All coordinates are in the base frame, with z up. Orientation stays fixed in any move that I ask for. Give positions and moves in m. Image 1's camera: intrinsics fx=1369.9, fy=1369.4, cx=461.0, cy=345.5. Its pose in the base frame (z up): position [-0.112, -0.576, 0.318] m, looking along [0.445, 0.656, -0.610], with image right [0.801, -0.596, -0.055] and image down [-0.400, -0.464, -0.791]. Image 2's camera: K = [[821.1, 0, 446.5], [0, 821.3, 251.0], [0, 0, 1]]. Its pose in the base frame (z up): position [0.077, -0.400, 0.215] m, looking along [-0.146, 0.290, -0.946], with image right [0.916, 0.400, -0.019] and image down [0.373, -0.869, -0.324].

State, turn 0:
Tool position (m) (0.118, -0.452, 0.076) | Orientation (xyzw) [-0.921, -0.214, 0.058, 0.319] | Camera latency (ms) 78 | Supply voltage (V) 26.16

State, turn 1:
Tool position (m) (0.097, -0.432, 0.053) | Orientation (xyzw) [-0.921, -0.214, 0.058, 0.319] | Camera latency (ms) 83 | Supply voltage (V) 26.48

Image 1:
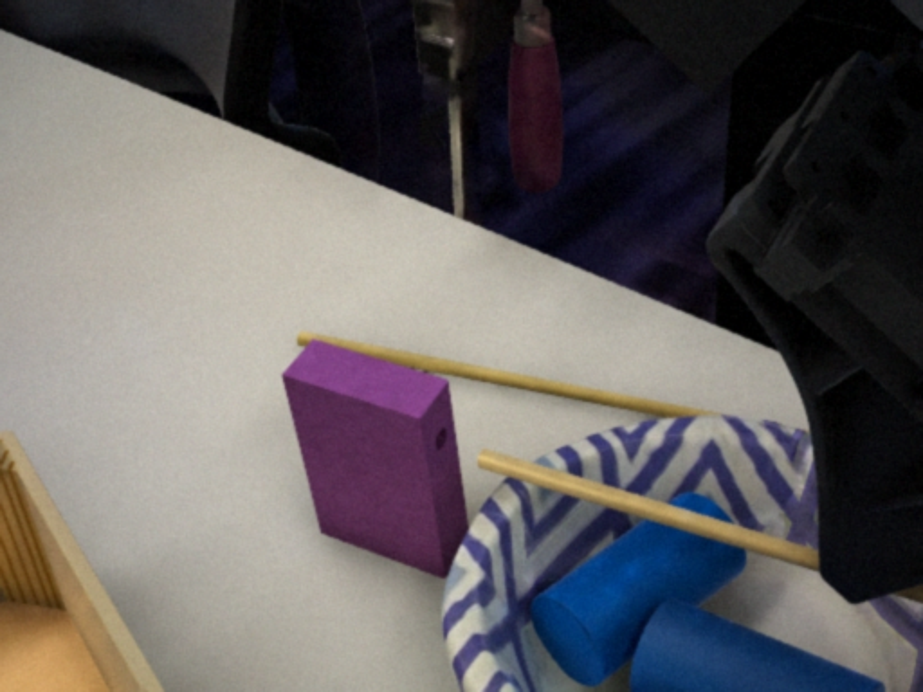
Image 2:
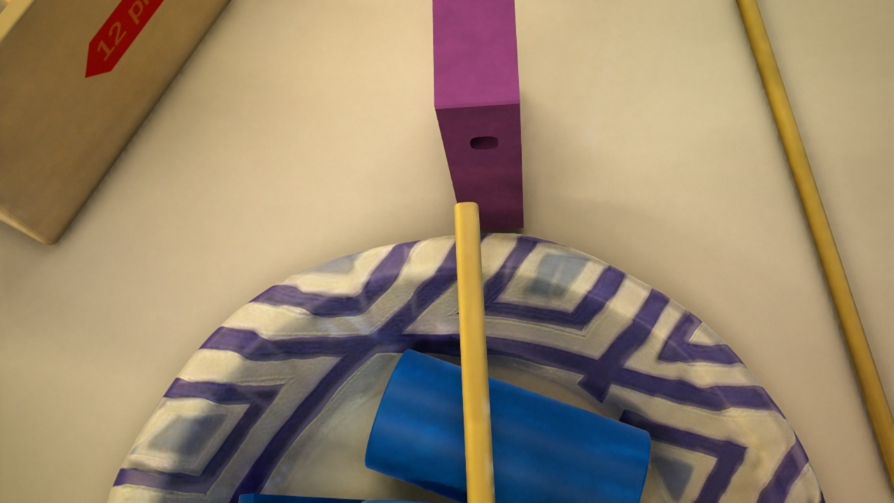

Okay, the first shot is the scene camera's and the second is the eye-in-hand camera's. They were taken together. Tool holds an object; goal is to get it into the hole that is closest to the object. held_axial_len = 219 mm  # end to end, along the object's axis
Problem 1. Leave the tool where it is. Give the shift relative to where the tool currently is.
(0.000, 0.000, 0.000)
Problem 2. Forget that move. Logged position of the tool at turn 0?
(0.118, -0.452, 0.076)
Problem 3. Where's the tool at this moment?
(0.097, -0.432, 0.053)
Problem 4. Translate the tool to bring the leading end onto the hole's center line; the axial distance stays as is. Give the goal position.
(0.101, -0.430, 0.051)
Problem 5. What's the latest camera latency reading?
83 ms
